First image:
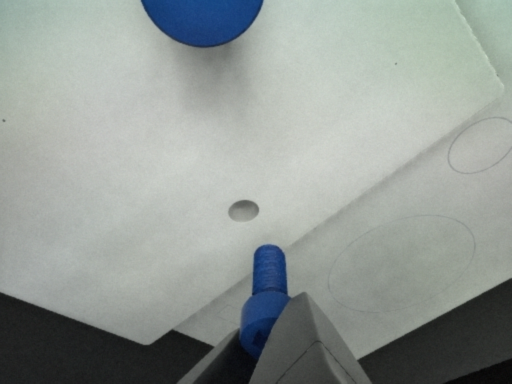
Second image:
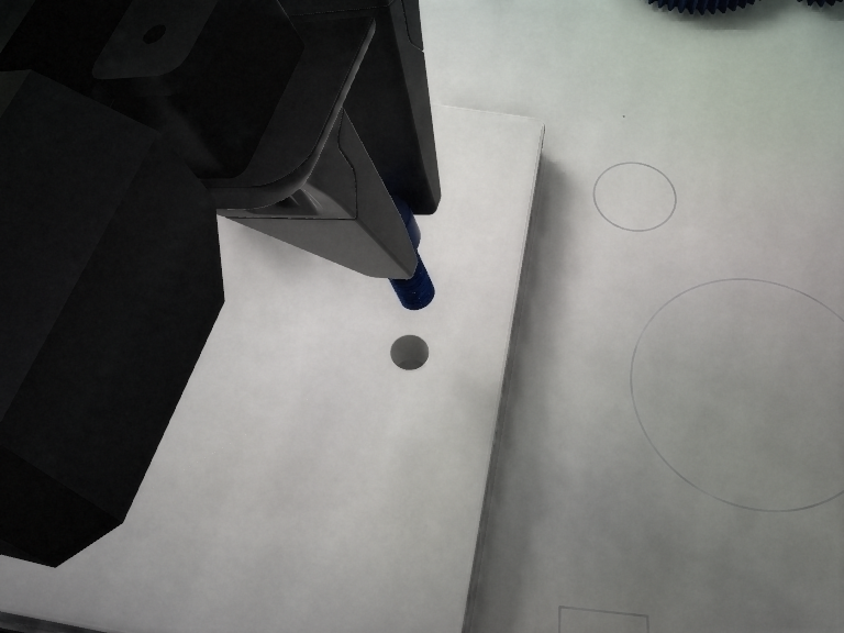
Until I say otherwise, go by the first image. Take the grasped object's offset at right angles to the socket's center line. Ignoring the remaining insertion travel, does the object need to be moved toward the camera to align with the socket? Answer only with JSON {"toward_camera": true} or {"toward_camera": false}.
{"toward_camera": false}
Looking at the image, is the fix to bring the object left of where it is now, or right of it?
The fix is to bring it left.
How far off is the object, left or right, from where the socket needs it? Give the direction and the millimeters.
4.8 mm right
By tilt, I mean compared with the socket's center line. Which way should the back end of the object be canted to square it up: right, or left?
It should be canted right.
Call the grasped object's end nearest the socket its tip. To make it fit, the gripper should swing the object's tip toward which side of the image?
Left
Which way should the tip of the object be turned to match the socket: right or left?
Left
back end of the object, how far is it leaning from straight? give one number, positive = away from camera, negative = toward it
-14°
